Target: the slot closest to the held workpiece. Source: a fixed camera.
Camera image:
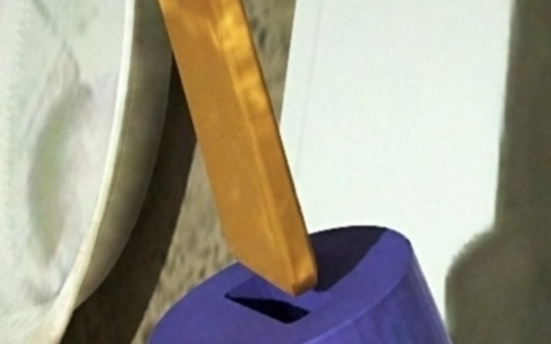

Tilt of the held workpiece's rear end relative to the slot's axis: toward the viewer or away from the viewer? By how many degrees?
Toward, 9 degrees
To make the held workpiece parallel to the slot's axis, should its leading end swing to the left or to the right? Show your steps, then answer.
Leading end at (276, 273)
50 mm back along its center line: (204, 19)
If it were straight, that would be at (164, 17)
The difference has a component of 35.3 px to the right
At about 6.03 px/mm, that's 35.3 / 6.03 = 5.9 mm
Its rear end leans asin(5.9 / 50) = 7° that way, so its leading end points to the left
Answer: Right
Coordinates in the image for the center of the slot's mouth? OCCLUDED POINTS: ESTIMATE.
(277, 296)
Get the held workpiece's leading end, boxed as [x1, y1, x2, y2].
[232, 246, 322, 301]
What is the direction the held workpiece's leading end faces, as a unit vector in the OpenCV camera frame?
[0.23, 0.84, 0.49]
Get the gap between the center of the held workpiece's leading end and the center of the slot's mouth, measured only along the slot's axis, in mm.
4.5 mm
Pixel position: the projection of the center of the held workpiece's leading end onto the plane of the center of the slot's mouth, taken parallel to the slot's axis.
(286, 295)
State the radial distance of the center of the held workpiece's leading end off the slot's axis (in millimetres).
2.0 mm
